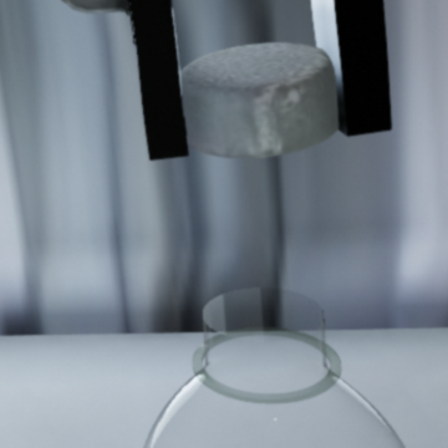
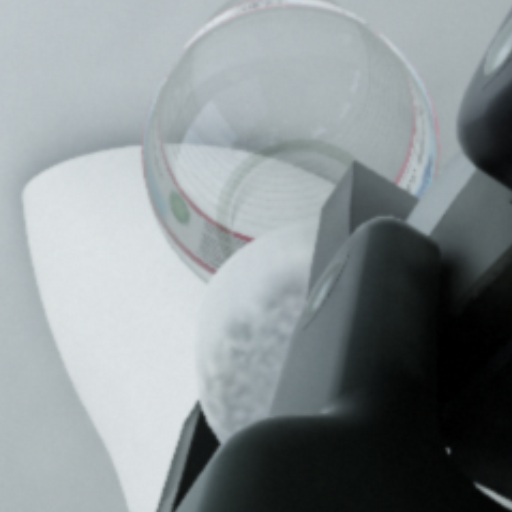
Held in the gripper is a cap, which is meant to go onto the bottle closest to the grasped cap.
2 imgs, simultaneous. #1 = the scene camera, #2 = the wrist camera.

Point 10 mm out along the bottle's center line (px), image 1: (258, 265)
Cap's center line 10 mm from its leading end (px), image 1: (253, 74)
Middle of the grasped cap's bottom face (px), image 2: (317, 332)
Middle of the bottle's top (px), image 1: (261, 313)
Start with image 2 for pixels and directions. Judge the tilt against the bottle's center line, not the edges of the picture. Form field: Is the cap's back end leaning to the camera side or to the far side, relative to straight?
The back end leans 6.6° to the far side.
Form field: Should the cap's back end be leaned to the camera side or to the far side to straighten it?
The back end should be leaned 6.6° to the camera side.
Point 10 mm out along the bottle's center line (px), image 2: (306, 266)
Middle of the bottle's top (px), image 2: (303, 243)
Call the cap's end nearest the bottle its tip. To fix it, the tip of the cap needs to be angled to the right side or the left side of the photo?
It needs to be angled to the right side.
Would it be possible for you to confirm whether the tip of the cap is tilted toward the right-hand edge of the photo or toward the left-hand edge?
It is tilted toward the left-hand edge.
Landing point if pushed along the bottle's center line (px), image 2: (303, 230)
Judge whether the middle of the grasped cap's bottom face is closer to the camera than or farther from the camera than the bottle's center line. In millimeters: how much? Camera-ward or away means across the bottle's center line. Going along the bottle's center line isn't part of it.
2.0 mm closer
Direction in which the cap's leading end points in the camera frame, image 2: [-0.17, -0.47, 0.87]
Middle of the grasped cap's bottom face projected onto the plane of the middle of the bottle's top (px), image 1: (270, 310)
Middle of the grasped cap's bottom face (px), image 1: (259, 126)
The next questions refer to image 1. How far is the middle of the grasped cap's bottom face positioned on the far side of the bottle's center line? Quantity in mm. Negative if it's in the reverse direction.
+1.2
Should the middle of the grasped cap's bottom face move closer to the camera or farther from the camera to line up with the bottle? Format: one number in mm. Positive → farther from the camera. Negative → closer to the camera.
-1.2
